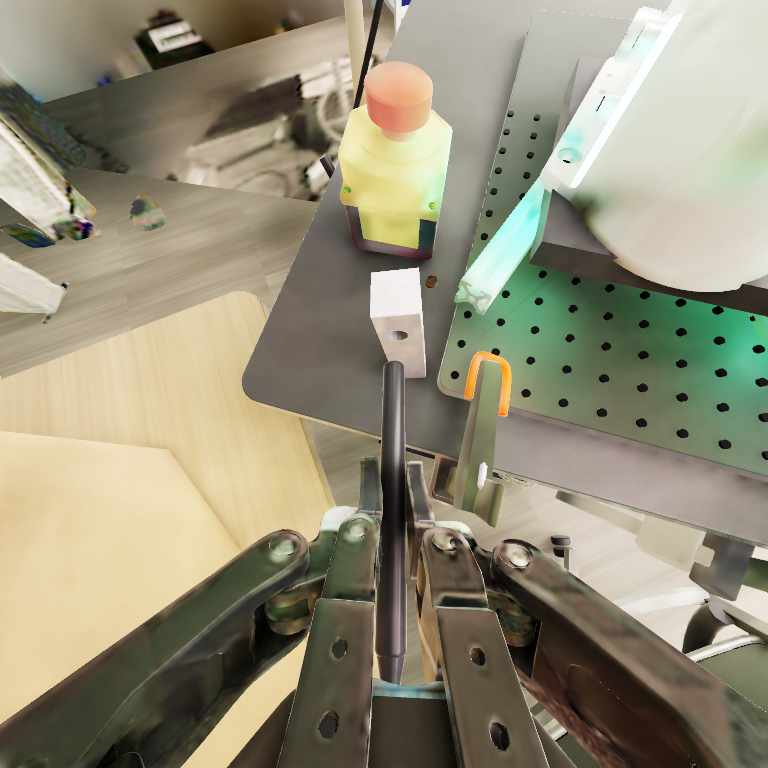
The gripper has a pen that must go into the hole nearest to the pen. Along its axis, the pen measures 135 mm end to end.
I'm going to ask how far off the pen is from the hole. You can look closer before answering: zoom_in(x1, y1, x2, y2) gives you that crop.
zoom_in(320, 310, 440, 430)
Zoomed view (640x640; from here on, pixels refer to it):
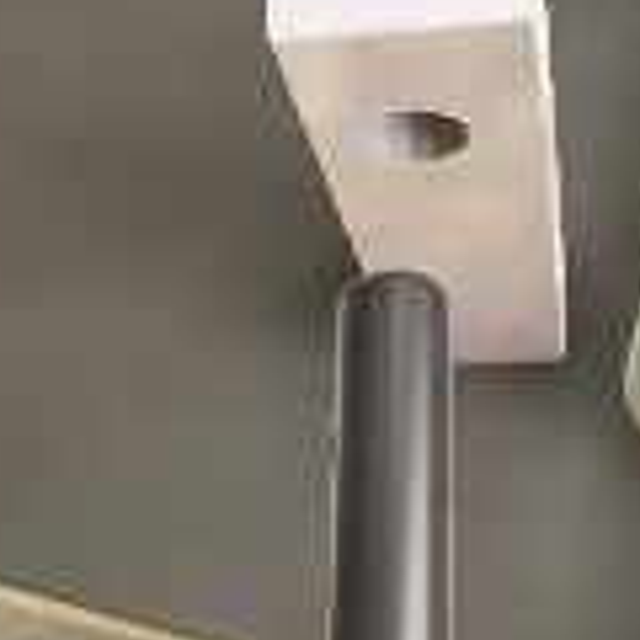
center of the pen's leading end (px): [395, 290]
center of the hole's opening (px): [412, 137]
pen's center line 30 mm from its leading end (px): [392, 569]
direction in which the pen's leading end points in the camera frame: [0.02, -0.87, 0.49]
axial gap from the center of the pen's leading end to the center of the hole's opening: 16 mm
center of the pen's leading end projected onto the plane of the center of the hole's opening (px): [394, 148]
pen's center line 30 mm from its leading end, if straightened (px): [397, 588]
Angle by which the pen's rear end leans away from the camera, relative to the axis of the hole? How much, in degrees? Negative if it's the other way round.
-12
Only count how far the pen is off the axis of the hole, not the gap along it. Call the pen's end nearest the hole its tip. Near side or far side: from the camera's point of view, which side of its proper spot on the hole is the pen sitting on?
Far side
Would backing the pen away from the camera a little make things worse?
Yes
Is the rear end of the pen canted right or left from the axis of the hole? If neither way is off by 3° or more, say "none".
none
